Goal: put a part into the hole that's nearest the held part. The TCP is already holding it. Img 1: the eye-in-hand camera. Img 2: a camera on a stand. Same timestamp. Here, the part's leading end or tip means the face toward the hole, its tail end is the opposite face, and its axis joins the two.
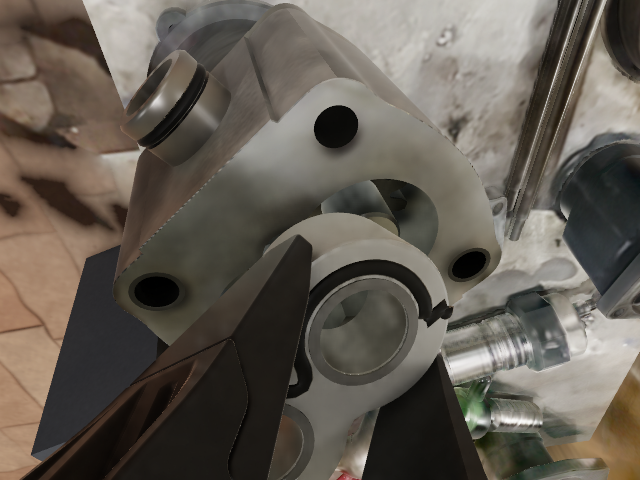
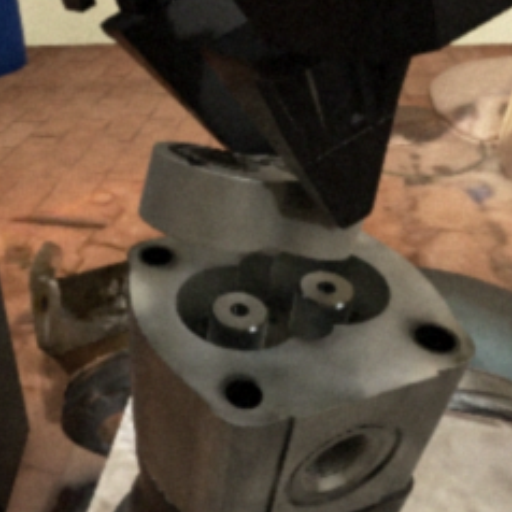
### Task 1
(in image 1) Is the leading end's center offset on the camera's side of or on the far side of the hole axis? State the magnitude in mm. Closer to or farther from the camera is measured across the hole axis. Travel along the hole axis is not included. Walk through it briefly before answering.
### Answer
Image 1: leading end at (285, 340), hole at (325, 277)
Image 2: leading end at (246, 231), hole at (282, 293)
Let g be the gap along the axis, d the offset away from image 1's camera, and s the offset to the right in image 1
s ≈ -14.8 mm
In image 1 it looks 11.8 mm out along the axis: 0.71 g + 0.7 d + 0.06 s = 11.8
In image 2 it looks 17.5 mm out along the axis: 0.77 g - 0.64 d + 0.06 s = 17.5
Solving: g = 21.1 mm, d = -3.3 mm
So: Camera's side, 3.3 mm

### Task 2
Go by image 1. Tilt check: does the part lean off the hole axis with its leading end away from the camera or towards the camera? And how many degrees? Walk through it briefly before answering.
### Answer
If it were straight, the part would be seen about 51° from end-on
It's seen about 33° from end-on
Its tail end leans 51 - 33 = 18° towards the camera, so its leading end points away from the camera
So: Away, 18 degrees

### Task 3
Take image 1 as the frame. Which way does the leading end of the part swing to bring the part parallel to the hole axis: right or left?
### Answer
Right
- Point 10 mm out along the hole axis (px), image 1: (333, 302)
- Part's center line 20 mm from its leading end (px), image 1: (308, 386)
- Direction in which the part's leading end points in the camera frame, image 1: [-0.31, -0.29, 0.90]
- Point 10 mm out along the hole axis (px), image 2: (287, 270)
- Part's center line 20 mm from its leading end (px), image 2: (264, 172)
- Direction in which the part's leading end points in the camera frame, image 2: [-0.21, 0.90, 0.37]
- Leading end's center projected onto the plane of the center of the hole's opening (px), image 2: (239, 281)
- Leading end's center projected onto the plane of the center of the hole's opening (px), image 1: (274, 283)
